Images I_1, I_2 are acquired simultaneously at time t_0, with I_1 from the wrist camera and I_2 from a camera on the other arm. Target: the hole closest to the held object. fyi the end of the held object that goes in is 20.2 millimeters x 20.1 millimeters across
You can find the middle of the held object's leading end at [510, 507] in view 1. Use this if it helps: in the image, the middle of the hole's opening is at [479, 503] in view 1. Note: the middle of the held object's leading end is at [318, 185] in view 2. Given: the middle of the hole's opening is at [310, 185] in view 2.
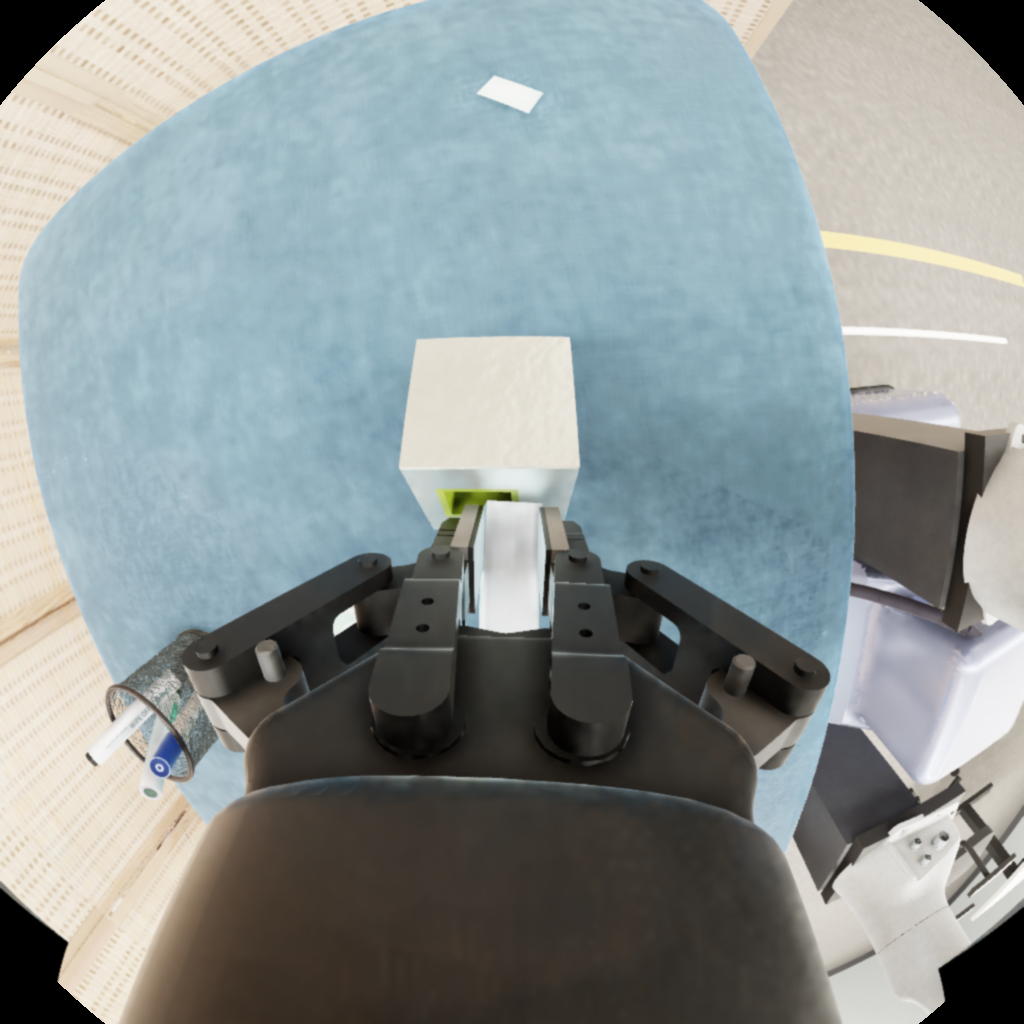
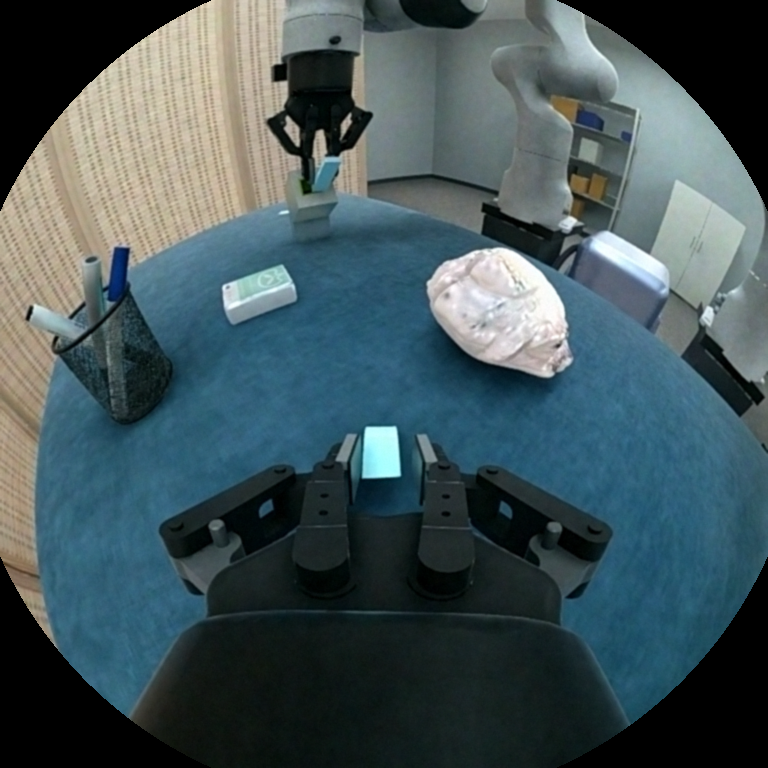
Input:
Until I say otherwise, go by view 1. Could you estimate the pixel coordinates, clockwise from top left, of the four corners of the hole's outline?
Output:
[442, 491], [511, 491], [512, 514], [452, 514]
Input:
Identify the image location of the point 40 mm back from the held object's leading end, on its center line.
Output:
[510, 616]
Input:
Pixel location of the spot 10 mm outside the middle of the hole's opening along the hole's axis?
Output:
[479, 529]
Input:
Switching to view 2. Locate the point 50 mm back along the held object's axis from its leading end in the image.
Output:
[328, 167]
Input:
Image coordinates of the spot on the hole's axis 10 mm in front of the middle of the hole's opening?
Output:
[311, 182]
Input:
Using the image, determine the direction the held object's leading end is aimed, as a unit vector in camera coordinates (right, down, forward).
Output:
[-0.41, -0.17, 0.90]
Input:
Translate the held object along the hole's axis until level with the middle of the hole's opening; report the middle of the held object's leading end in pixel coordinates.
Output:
[318, 185]
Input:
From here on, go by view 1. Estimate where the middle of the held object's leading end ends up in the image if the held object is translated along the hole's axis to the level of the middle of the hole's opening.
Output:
[510, 505]
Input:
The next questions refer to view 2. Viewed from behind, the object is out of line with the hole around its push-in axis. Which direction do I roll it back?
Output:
Counterclockwise
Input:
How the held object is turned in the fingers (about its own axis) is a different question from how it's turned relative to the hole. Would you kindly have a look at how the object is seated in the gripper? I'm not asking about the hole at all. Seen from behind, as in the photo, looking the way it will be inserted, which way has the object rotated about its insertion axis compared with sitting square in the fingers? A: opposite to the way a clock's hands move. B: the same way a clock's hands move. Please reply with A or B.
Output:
B
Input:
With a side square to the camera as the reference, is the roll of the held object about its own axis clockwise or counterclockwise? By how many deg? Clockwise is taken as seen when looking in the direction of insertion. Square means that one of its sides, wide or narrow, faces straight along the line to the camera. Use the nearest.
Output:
counterclockwise, 26 degrees
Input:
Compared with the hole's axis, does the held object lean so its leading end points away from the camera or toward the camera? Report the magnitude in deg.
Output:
toward, 1 degree
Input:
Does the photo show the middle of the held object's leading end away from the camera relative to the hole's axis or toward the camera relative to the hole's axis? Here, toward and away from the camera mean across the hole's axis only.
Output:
away
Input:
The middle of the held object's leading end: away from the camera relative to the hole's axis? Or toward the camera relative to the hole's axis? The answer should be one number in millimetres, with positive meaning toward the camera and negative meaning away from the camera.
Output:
-4.7
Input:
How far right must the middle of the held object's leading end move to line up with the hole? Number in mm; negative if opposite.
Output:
-10.6
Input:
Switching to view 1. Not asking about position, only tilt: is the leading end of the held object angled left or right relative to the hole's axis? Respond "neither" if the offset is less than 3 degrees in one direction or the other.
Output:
neither
